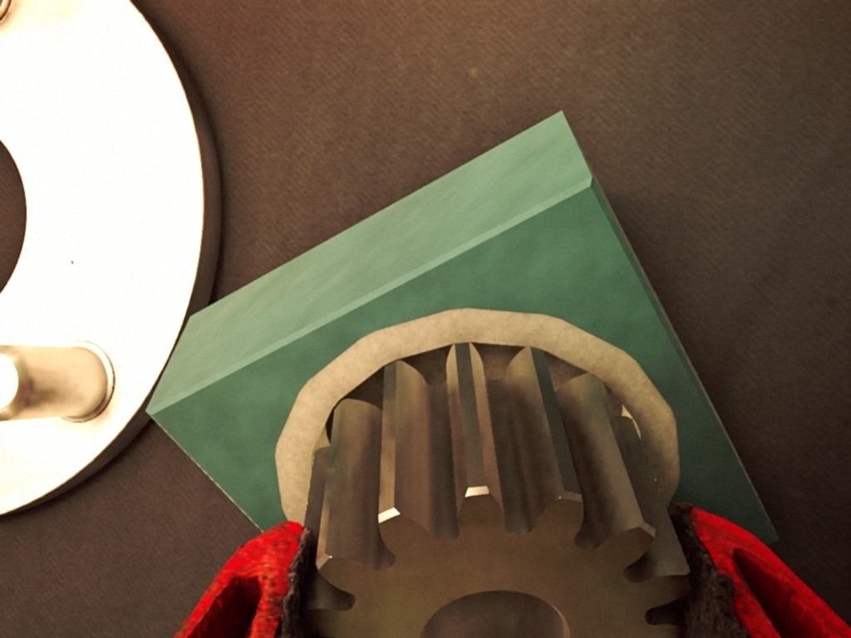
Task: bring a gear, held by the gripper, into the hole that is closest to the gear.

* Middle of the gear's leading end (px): x=476, y=477
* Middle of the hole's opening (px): x=477, y=481
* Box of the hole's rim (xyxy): [312, 343, 642, 594]
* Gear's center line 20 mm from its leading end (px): x=490, y=601
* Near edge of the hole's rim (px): x=466, y=342
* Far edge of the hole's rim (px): x=485, y=594
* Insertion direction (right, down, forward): [0.00, -0.52, 0.85]
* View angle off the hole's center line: 43°
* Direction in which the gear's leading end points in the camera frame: [-0.02, -0.52, 0.86]
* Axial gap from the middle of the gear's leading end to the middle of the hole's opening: 5.5 mm
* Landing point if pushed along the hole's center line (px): x=474, y=449
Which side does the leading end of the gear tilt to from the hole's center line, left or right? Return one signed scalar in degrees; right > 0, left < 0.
-1
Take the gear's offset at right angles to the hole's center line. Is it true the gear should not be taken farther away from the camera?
No
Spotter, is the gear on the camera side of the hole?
Yes
